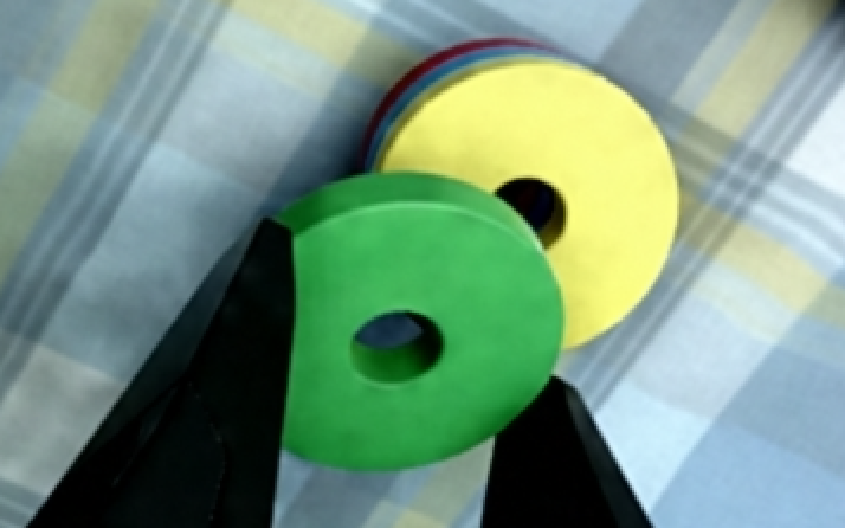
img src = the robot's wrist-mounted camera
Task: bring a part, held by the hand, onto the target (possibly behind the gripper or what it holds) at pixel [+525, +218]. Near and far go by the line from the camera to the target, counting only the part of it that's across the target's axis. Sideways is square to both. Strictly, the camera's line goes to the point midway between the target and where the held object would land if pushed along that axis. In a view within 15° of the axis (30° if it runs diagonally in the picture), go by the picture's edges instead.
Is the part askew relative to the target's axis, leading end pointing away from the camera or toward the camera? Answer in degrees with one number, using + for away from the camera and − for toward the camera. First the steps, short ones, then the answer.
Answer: If it were straight, the part would be seen about 24° from end-on
It's seen about 39° from end-on
Its rear end leans 39 - 24 = 15° away from the camera, so its leading end points toward the camera
=> -15

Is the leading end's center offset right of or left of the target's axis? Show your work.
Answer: Leading end at (386, 312), target at (525, 218)
Gap along the axis ≈ 11.5 mm
Pushed straight on, it lands at (379, 280)
Its miss has a component of 158.0 px left
Scale that way ≈ 7.05 px/mm
Offset = 158.0 / 7.05 = 22.4 mm
=> Left
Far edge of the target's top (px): (578, 348)
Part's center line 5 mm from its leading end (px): (392, 335)
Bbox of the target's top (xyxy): [369, 63, 679, 360]
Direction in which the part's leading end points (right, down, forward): [-0.10, -0.53, 0.84]
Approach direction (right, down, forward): [-0.03, -0.30, 0.95]
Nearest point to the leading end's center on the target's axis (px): (543, 245)
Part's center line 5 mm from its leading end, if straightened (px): (390, 327)
